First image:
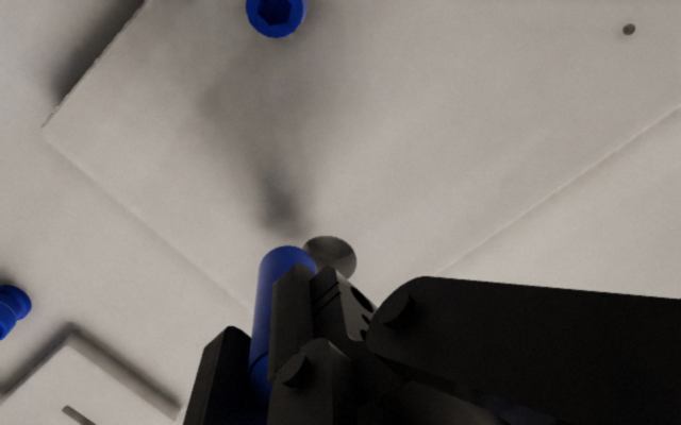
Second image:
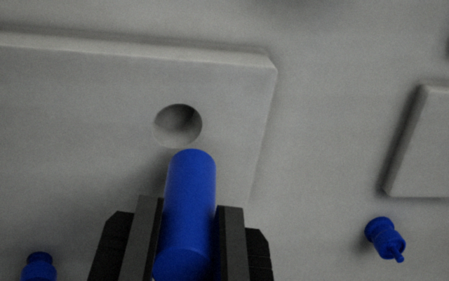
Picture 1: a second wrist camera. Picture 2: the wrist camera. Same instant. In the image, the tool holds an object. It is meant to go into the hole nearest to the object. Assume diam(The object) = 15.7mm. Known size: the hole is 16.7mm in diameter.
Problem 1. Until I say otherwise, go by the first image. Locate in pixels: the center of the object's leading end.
(287, 271)

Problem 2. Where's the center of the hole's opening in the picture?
(327, 260)

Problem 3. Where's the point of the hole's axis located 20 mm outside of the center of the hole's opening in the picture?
(319, 302)

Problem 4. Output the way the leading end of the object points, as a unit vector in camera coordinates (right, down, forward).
[-0.09, -0.34, 0.94]

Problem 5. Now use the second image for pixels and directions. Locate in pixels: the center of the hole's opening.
(177, 126)

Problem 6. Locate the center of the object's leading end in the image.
(192, 168)

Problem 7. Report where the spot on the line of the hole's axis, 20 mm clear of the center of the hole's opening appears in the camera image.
(186, 158)

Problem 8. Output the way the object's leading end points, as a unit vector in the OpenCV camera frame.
[0.00, -0.48, 0.88]

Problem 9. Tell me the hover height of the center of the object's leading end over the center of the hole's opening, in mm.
11.5

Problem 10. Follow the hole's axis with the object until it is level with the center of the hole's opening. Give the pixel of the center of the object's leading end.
(186, 150)

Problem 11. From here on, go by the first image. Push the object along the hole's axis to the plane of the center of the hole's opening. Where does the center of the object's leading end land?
(294, 249)

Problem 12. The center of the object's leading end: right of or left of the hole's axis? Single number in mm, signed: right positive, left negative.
-10.2

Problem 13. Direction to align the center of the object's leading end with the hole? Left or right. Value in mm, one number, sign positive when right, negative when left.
10.2

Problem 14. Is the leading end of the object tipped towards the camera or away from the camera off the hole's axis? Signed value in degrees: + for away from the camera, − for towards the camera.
10.4

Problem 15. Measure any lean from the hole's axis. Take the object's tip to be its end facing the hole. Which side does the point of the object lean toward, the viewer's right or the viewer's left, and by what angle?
The viewer's left, 7.5°

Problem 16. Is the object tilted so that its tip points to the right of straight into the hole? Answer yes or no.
no

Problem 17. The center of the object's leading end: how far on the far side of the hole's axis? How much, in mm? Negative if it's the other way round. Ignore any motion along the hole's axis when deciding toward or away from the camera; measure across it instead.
-1.3

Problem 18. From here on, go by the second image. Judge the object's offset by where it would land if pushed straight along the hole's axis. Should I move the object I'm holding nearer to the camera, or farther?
I should move it nearer.
